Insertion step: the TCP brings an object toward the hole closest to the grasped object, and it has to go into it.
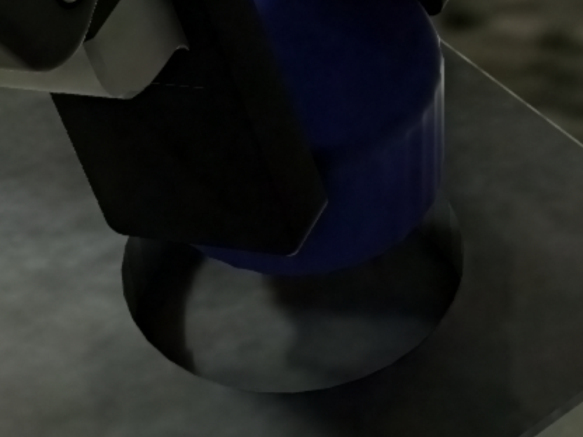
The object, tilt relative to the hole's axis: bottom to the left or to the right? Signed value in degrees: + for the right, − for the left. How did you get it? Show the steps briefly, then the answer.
Bottom at (293,160)
10 mm back along its center line: (292,95)
If it were straight, that would be at (285,92)
The difference has a component of 6.7 px to the right
At about 9.91 px/mm, that's 6.7 / 9.91 = 0.7 mm
Its rear end leans asin(0.7 / 10) = 4° that way, so its bottom points to the left
=> -4

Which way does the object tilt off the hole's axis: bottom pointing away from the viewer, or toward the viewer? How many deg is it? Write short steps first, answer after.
Bottom at (293,160)
10 mm back along its center line: (292,95)
If it were straight, that would be at (285,92)
The difference has a component of 3.1 px toward the viewer
At about 7.0 px/mm, that's 3.1 / 7.0 = 0.4 mm
Its rear end leans asin(0.4 / 10) = 2° that way, so its bottom points away from the viewer
=> 2° away

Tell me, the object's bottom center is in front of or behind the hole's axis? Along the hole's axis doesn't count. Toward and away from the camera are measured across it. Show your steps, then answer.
Bottom at (293,160), hole at (291,259)
Gap along the axis ≈ 7.3 mm
Pushed straight in, it lands at (299,207)
Its miss has a component of 50.2 px away from the viewer
Scale that way ≈ 7.06 px/mm
Offset = 50.2 / 7.06 = 7.1 mm
=> Behind

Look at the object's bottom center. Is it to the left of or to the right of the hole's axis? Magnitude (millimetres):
1.5 mm right

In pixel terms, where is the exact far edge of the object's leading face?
(279,51)

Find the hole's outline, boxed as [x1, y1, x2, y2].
[121, 135, 464, 392]

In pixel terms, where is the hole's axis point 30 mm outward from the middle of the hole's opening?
(265,54)

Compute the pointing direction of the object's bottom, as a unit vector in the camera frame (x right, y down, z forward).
[0.07, 0.64, 0.77]
